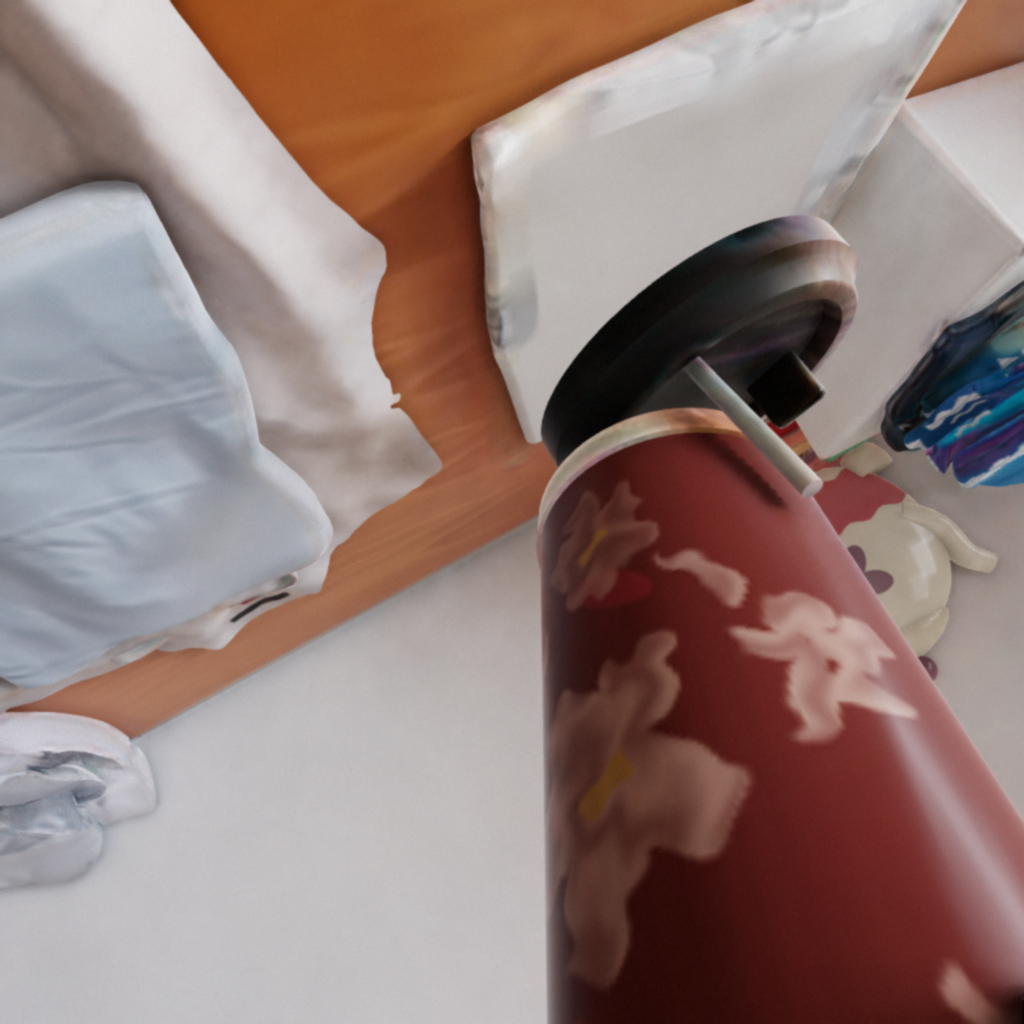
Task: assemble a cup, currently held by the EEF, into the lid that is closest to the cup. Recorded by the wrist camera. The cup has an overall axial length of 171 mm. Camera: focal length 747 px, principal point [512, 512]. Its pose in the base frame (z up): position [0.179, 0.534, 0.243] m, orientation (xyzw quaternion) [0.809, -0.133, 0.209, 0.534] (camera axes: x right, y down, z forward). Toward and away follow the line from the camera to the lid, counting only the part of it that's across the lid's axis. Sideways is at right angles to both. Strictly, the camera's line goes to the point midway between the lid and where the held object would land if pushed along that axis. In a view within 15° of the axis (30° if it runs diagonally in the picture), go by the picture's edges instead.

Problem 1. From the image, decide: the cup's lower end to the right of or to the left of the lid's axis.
Left
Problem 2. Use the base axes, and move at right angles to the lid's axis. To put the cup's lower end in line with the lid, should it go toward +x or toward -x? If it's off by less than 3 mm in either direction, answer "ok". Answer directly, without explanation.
+x
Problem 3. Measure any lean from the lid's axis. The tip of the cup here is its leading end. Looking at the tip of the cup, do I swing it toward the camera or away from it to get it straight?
Toward
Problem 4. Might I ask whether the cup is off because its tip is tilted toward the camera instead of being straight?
No
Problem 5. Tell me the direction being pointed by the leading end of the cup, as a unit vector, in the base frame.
[0.40, -0.42, -0.81]
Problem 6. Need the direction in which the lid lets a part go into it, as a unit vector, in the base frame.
[0.00, 0.00, -1.00]
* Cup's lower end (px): [665, 512]
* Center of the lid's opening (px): [721, 401]
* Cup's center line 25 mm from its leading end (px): [686, 586]
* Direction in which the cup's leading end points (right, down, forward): [-0.04, -0.66, 0.75]
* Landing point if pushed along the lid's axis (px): [625, 454]
